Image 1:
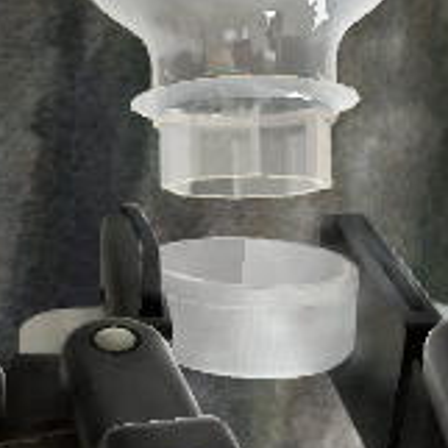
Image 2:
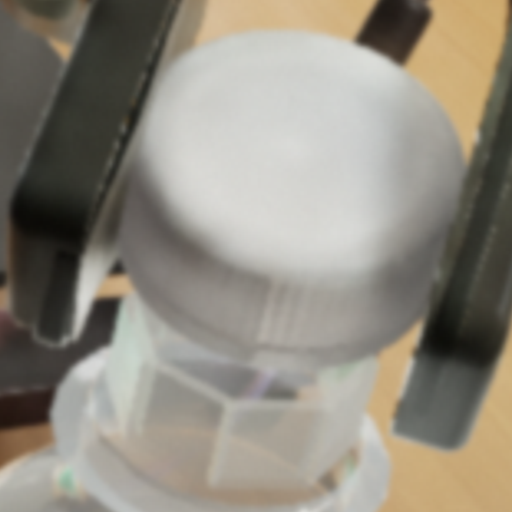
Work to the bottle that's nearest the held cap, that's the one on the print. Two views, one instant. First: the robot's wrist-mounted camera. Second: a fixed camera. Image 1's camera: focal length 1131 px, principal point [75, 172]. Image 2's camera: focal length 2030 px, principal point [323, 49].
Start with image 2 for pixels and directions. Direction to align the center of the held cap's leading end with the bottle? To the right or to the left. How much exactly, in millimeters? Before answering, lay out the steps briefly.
Leading end at [280, 236], bottle at [251, 332]
Gap along the axis ≈ 10.1 mm
Pushed straight on, it lands at [255, 331]
Its miss has a component of 3.2 px to the right
Scale that way ≈ 11.33 px/mm
Offset = 3.2 / 11.33 = 0.3 mm
So: 0.3 mm left
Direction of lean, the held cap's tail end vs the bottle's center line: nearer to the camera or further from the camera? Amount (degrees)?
19° nearer
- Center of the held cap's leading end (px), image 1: [250, 260]
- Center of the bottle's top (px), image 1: [246, 187]
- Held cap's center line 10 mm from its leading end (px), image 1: [247, 331]
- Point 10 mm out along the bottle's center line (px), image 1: [248, 260]
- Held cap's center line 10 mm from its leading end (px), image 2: [297, 159]
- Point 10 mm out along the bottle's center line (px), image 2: [276, 237]
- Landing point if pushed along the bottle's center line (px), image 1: [249, 187]
